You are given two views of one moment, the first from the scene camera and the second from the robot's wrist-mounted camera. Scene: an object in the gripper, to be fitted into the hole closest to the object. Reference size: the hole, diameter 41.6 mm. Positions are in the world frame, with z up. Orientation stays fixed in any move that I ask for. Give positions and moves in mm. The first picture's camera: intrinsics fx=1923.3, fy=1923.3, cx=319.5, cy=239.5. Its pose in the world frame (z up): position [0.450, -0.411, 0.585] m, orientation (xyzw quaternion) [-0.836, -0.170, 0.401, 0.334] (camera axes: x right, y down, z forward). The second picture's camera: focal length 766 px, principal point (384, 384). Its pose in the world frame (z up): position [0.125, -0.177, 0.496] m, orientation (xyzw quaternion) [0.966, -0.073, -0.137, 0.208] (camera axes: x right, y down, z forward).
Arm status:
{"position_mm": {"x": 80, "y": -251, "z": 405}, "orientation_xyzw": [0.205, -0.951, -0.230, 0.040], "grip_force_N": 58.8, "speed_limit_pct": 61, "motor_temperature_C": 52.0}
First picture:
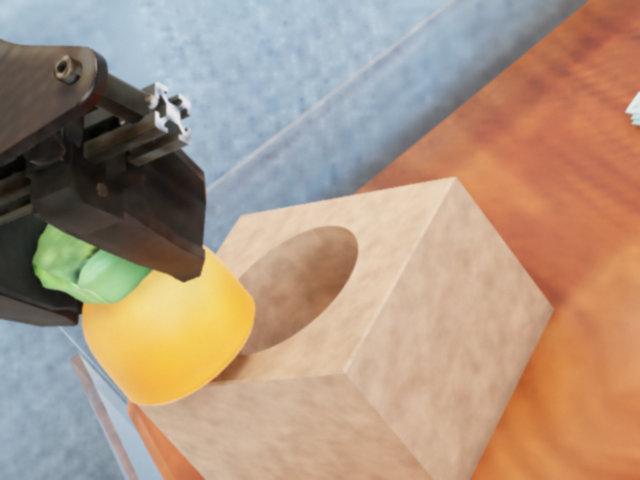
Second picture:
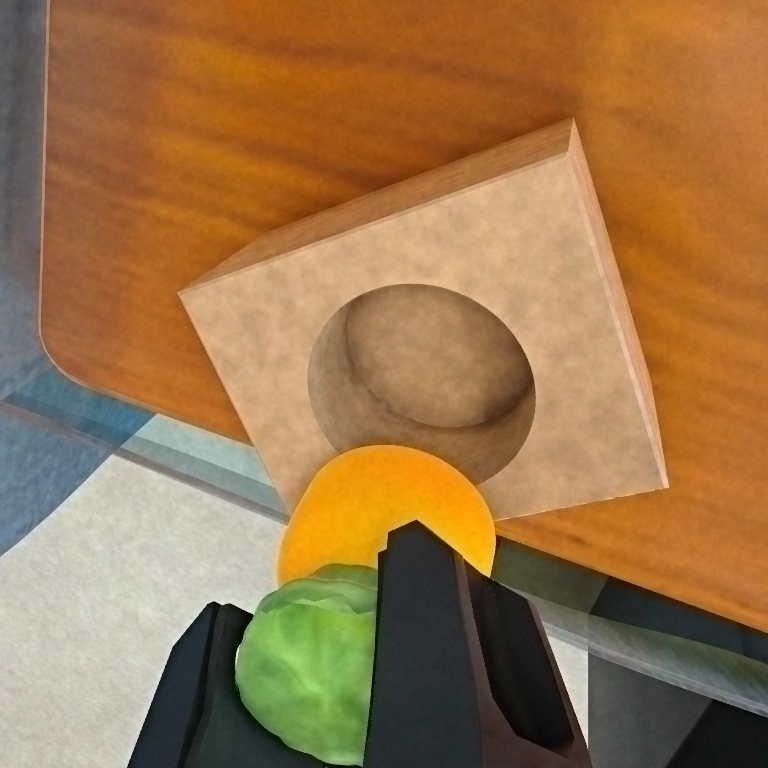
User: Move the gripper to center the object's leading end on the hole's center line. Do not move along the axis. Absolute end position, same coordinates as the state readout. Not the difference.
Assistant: {"x": 87, "y": -226, "z": 405}
